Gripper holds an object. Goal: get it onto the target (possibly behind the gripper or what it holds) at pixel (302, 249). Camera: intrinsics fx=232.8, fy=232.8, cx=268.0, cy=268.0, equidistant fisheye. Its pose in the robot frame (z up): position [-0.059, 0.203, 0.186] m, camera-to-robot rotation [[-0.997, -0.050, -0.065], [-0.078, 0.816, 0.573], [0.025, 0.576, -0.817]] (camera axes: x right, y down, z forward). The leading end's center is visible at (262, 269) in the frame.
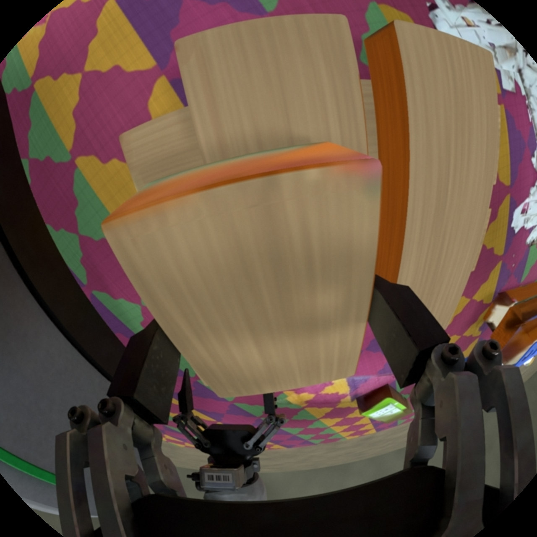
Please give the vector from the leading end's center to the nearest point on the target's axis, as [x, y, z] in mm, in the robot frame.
[-21.3, -4.5, 0.0]

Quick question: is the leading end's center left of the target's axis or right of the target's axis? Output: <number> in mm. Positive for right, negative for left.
-21.8

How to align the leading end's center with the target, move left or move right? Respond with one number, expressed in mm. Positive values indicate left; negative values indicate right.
-21.8

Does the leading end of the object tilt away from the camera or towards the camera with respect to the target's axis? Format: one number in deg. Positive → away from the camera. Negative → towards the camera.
-1

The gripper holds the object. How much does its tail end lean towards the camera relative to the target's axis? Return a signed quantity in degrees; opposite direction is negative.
-1

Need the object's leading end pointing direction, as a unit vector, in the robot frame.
[0.06, -0.01, -1.00]

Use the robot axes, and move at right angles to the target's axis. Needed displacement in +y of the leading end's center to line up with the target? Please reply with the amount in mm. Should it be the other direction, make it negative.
-4.5

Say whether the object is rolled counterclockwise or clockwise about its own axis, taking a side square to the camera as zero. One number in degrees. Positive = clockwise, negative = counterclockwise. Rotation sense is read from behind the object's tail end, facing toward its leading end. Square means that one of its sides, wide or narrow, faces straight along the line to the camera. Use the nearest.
-6

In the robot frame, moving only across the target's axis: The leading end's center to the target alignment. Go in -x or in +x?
-x
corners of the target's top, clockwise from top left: (171, 40), (347, 13), (356, 356), (270, 370)
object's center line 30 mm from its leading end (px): (267, 314)
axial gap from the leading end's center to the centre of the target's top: 14.0 mm
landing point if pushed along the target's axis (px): (262, 254)
